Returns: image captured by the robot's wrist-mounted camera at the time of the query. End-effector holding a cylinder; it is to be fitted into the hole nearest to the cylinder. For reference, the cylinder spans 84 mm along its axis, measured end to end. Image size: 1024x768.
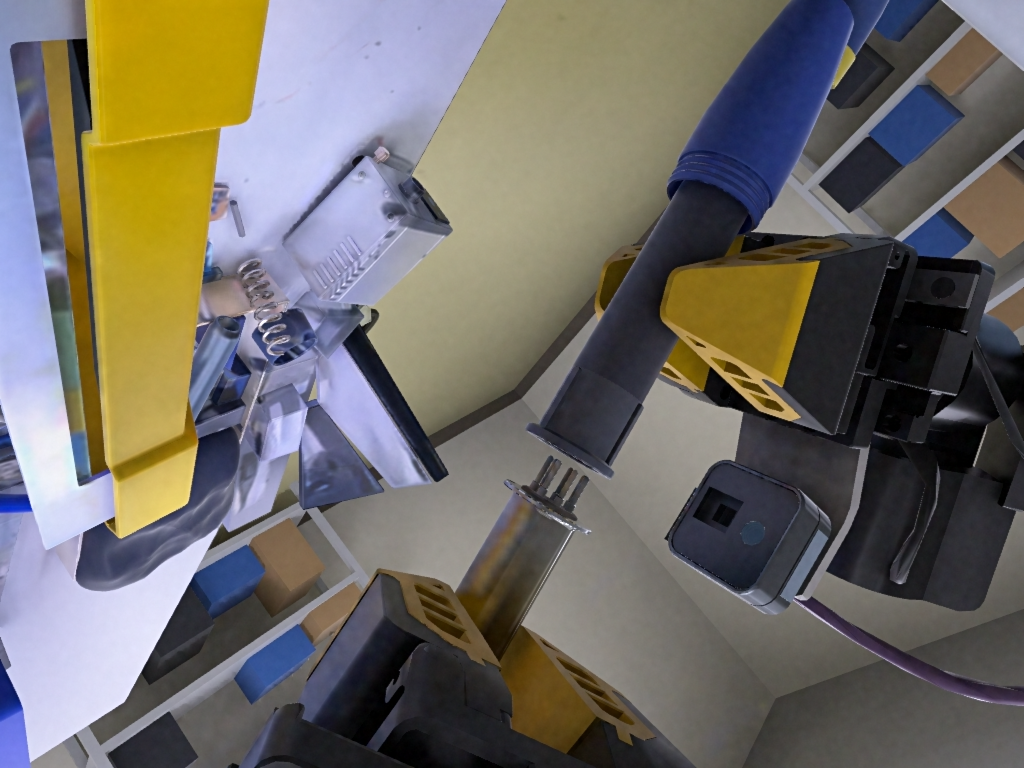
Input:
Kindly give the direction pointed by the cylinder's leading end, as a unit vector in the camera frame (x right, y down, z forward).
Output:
[0.51, -0.86, 0.07]
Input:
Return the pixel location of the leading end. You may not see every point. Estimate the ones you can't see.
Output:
(570, 466)
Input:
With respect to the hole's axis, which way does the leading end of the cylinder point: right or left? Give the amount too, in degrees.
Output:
0 degrees
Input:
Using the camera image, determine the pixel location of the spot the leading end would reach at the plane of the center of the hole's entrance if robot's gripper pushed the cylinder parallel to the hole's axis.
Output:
(575, 458)
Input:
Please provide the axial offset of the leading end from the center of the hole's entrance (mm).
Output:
3 mm
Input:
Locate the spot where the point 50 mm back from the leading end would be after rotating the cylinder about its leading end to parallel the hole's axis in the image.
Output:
(481, 619)
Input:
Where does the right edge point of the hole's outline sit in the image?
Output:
(598, 472)
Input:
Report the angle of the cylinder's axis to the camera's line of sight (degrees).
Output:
90 degrees
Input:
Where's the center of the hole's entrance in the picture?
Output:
(567, 454)
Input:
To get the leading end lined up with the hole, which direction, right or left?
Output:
Left
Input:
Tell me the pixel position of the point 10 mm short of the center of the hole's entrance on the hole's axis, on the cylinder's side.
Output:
(550, 483)
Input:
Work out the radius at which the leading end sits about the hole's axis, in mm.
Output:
8 mm
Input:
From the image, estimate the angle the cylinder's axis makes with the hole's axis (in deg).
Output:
1 degree
